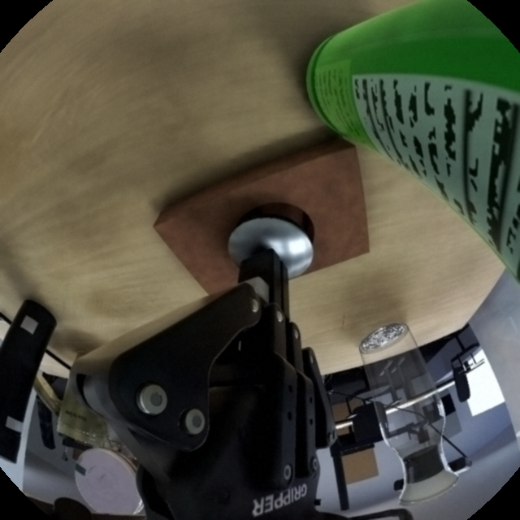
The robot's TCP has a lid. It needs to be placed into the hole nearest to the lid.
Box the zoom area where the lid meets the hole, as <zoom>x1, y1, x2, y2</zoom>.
<zoom>180, 170, 320, 310</zoom>
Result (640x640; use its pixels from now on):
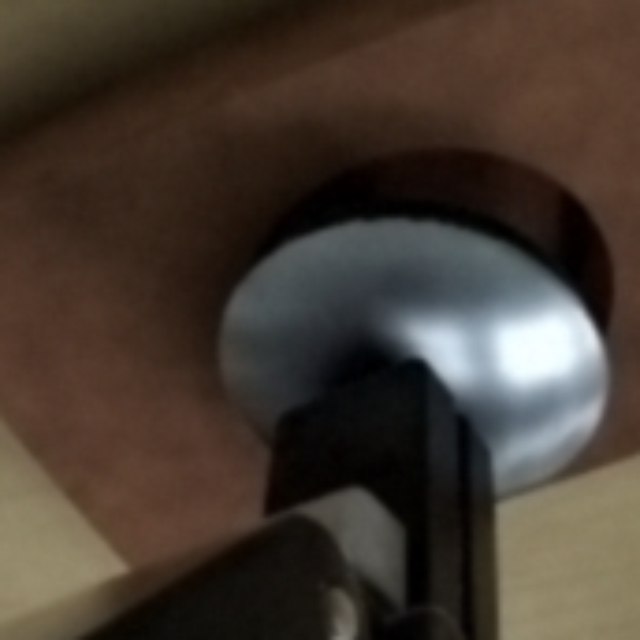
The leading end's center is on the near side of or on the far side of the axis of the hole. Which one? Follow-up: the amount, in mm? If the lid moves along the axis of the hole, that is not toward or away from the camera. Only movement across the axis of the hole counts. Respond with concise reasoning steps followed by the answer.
Leading end at (418, 339), hole at (431, 314)
Gap along the axis ≈ 6.0 mm
Pushed straight in, it lands at (413, 312)
Its miss has a component of 5.5 px to the near side
Scale that way ≈ 5.73 px/mm
Offset = 5.5 / 5.73 = 1.0 mm
Final answer: 1.0 mm to the near side
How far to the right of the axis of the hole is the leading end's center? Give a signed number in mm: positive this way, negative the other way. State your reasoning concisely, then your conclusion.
Leading end at (418, 339), hole at (431, 314)
Gap along the axis ≈ 6.0 mm
Pushed straight in, it lands at (413, 312)
Its miss has a component of 18.0 px left
Scale that way ≈ 7.2 px/mm
Offset = 18.0 / 7.2 = 2.5 mm
Final answer: -2.5
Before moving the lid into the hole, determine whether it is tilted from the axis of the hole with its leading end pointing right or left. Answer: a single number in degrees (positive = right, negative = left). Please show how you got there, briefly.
Leading end at (418, 339)
10 mm back along its center line: (409, 391)
If it were straight, that would be at (427, 386)
The difference has a component of 18.4 px left
At about 7.87 px/mm, that's 18.4 / 7.87 = 2.3 mm
Its rear end leans asin(2.3 / 10) = 13° that way, so its leading end points right
Final answer: +13
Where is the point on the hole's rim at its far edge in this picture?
(456, 446)
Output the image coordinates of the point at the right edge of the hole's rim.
(614, 279)
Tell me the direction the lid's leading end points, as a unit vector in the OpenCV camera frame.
[0.15, -0.71, 0.69]
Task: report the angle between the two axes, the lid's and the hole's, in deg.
14
